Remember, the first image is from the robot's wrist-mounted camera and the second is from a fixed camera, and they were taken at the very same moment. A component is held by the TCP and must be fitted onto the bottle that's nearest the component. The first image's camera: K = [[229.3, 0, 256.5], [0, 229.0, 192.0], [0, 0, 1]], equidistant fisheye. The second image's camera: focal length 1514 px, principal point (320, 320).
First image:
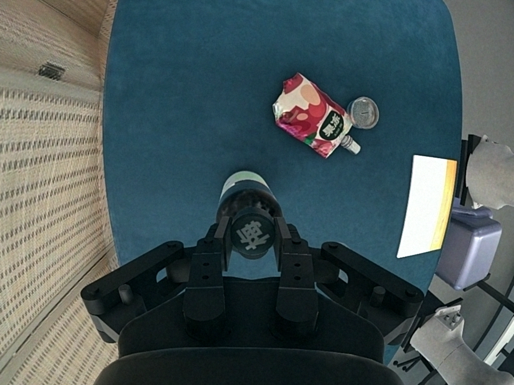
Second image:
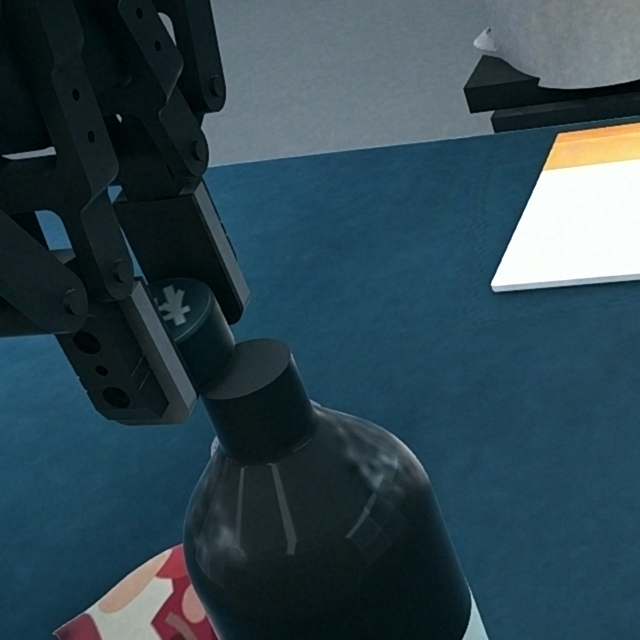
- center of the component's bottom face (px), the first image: (253, 226)
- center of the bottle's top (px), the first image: (253, 245)
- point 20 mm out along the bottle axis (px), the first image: (255, 259)
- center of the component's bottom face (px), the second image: (176, 362)
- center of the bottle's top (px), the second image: (242, 368)
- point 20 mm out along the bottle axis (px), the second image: (213, 298)
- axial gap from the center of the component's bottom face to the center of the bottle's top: 3.3 mm
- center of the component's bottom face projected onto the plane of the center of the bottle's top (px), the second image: (181, 373)
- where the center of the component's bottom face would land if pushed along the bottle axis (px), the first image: (252, 225)
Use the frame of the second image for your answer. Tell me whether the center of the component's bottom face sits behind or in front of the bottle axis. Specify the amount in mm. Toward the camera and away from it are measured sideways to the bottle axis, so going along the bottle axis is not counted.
9.2 mm behind
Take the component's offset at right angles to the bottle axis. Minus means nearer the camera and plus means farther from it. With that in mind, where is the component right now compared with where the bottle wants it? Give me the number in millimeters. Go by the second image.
+9.2 mm
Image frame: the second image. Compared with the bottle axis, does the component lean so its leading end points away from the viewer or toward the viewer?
away
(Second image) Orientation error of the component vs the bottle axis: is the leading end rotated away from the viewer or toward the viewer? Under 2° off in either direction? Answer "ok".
away
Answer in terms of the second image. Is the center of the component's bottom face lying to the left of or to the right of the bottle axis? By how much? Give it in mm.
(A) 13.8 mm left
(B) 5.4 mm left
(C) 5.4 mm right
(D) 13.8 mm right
A
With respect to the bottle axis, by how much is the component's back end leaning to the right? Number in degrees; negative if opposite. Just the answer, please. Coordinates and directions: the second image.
-2
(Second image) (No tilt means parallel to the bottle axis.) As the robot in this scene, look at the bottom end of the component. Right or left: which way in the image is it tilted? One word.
right
